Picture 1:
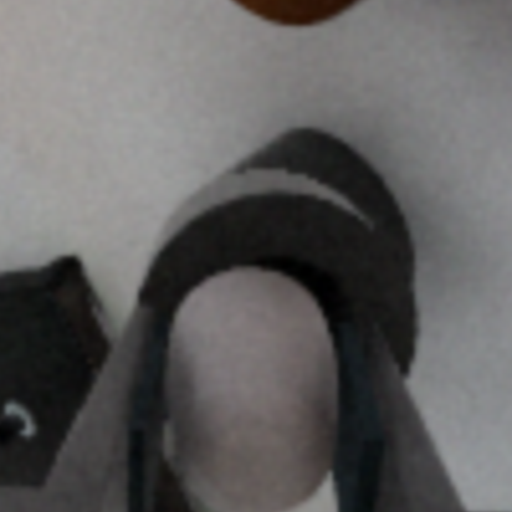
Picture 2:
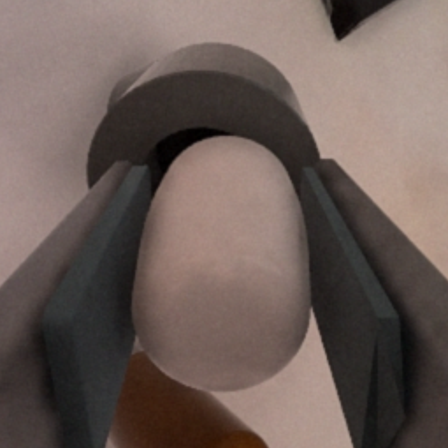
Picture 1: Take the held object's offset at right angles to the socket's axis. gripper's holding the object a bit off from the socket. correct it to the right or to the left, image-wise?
to the right
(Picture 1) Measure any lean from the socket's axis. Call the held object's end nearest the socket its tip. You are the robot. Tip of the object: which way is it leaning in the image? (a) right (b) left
a
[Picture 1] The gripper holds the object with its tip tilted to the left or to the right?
The tip is tilted to the right.
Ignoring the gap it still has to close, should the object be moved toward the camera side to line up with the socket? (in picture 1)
No
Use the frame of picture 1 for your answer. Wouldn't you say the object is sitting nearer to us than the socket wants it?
Yes
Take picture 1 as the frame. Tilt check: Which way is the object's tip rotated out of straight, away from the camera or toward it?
The tip is rotated 6.8° toward the camera.
